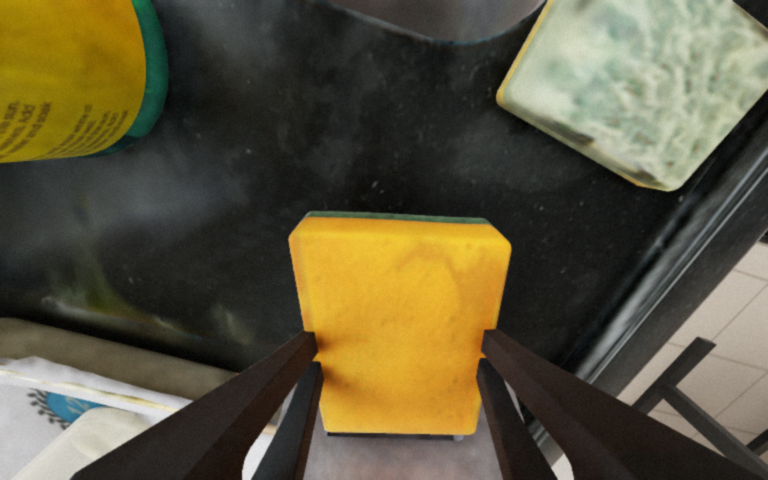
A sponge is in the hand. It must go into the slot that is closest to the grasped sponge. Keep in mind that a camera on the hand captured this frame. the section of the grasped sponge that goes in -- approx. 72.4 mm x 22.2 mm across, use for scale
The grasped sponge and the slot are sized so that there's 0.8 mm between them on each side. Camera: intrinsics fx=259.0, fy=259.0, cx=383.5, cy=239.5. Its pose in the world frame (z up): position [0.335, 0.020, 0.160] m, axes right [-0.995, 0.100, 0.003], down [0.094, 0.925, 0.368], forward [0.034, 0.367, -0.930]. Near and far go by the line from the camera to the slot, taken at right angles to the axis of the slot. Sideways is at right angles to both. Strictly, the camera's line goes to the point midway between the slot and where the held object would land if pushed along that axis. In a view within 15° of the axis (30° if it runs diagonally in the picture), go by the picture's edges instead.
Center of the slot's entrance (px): (393, 412)
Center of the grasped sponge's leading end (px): (398, 412)
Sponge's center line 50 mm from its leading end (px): (399, 339)
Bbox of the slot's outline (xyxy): [321, 385, 464, 441]
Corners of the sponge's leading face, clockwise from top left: (333, 390), (462, 392), (474, 436), (324, 434)
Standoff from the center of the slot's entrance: 12 mm
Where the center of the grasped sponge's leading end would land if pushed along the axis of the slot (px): (396, 419)
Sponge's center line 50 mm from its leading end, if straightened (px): (411, 371)
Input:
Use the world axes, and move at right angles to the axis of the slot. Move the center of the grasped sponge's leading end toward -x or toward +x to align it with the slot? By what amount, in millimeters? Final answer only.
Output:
+x, 1 mm
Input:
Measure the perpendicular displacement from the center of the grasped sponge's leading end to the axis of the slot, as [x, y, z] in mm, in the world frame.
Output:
[1.2, -1.3, -3.1]
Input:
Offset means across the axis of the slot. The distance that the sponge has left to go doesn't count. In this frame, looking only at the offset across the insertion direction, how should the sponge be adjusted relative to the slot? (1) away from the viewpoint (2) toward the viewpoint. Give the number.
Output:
1
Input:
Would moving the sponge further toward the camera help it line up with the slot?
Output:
No
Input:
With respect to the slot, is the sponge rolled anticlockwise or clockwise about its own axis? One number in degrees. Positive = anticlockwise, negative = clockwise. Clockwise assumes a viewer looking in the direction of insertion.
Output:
-1
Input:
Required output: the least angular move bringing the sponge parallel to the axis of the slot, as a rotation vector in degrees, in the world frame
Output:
[-16, 1, -4]
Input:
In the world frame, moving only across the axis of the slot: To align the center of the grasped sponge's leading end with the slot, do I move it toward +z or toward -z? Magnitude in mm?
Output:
-z, 3 mm
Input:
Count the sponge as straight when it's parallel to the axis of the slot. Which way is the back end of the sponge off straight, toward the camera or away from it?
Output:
Away from the camera, by 14°.
